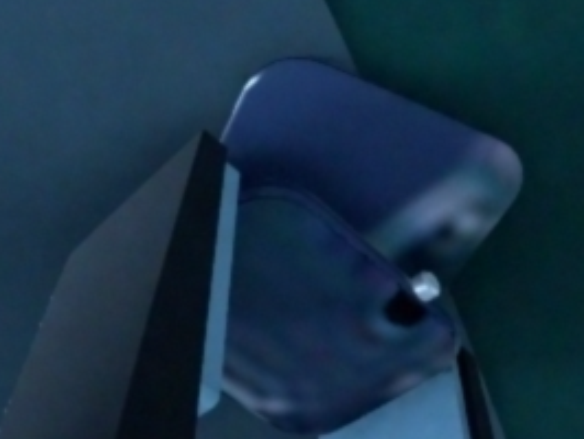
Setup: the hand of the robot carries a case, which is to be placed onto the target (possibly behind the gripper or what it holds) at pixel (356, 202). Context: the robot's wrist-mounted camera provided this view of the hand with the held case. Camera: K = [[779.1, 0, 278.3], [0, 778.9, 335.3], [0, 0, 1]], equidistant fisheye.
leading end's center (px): (298, 305)
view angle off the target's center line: 37°
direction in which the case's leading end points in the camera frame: [0.02, -0.72, 0.69]
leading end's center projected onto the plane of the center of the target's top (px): (298, 240)
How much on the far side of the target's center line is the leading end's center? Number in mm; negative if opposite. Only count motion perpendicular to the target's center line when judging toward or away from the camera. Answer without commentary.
7.1
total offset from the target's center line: 12.0 mm
